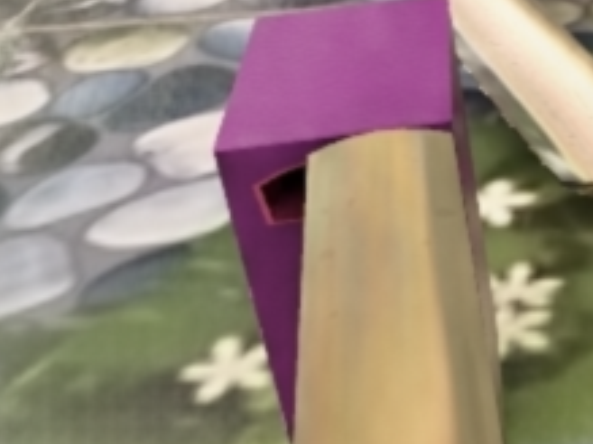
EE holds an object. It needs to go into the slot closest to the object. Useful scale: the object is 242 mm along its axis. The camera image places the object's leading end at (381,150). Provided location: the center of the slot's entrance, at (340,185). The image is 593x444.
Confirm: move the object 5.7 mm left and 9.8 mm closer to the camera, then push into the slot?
Not yet. That move goes the wrong way. Swing the object's tail end 3 degrees left, pivoting on its leading end. Move the object 5.7 mm left and 9.8 mm farther from the camera. Then slide it straight in.
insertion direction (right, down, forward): [-0.04, -0.48, 0.87]
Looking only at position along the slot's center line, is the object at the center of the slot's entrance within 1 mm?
no
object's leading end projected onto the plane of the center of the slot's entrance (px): (382,134)
